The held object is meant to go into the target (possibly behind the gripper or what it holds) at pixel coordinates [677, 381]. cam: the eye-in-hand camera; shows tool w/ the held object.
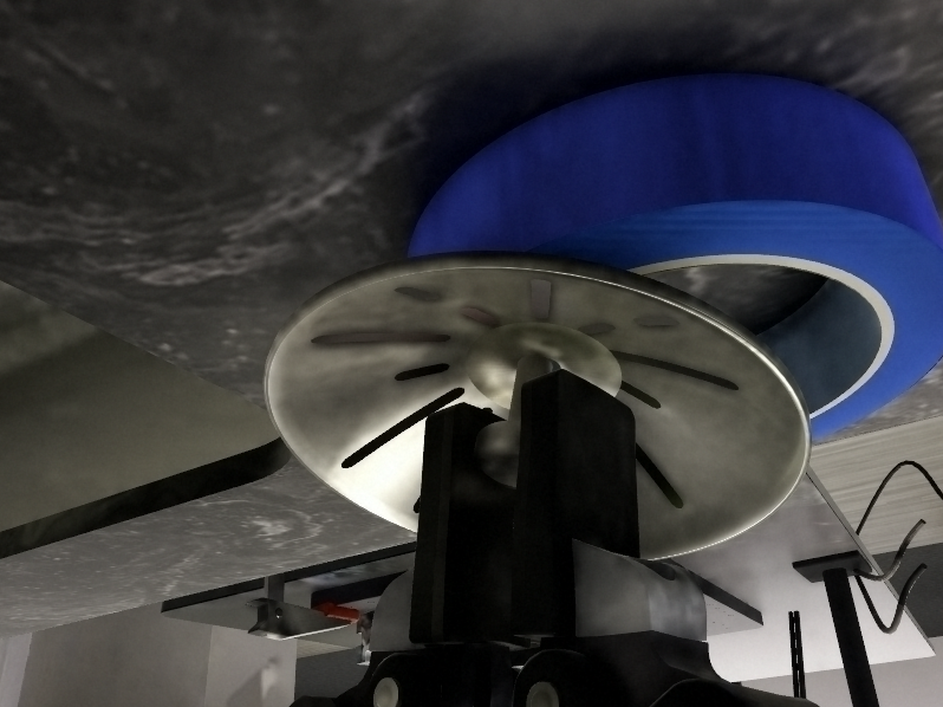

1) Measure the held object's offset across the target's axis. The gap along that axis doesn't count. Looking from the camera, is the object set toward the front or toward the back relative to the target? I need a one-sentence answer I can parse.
It is set toward the front.
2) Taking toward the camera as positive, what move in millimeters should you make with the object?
-22.7 mm
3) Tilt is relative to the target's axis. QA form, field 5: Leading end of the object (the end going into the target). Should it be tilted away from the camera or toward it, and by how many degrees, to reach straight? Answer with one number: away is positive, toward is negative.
-9°
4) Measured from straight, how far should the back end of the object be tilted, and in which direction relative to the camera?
9°, away from the camera
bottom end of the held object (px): (544, 365)
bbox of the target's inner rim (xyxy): [485, 263, 882, 457]
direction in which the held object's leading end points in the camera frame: [0.13, -0.82, 0.56]
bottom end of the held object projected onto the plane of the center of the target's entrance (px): (542, 339)
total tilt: 14°
